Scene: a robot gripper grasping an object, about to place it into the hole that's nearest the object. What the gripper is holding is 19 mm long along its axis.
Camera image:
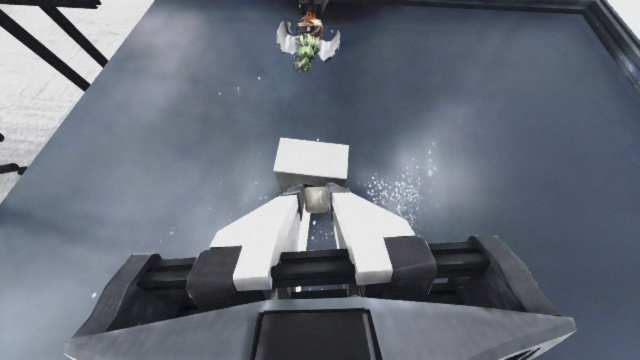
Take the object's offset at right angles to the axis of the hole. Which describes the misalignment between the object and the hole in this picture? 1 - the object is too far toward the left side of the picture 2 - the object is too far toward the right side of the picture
2

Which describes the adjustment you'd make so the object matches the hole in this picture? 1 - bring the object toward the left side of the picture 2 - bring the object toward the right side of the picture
1

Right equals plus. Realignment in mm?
-7.9 mm

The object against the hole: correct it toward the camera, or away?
away

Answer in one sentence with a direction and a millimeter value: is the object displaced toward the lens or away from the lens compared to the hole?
It is displaced 10.6 mm toward the lens.

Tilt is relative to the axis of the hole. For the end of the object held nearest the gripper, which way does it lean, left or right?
right

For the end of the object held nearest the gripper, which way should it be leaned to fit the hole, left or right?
left
